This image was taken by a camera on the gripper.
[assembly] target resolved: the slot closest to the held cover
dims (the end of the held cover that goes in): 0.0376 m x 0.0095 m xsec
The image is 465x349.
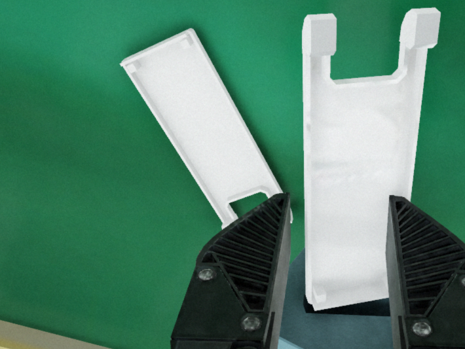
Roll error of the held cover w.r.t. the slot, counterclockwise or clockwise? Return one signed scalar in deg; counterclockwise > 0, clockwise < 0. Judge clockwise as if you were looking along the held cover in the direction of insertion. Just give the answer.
18

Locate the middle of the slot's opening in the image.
(354, 304)

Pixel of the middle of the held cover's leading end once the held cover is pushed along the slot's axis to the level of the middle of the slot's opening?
(354, 301)

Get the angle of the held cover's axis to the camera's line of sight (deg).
48 degrees

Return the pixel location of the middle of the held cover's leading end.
(354, 295)

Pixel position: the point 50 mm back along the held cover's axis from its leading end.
(360, 184)

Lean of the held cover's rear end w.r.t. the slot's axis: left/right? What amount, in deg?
0 degrees

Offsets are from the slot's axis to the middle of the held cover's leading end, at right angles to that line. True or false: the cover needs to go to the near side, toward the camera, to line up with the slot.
True

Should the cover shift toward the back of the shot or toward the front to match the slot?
Toward the front

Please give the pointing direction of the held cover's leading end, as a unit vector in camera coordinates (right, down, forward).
[-0.01, 0.83, 0.55]

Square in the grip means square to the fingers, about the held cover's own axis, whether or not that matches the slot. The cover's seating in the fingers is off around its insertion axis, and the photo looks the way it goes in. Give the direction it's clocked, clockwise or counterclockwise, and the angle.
counterclockwise, 17°

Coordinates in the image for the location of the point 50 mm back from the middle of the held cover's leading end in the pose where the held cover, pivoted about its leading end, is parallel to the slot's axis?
(360, 184)

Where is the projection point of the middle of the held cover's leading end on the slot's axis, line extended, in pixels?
(354, 298)

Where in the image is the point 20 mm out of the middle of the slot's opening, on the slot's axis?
(356, 264)
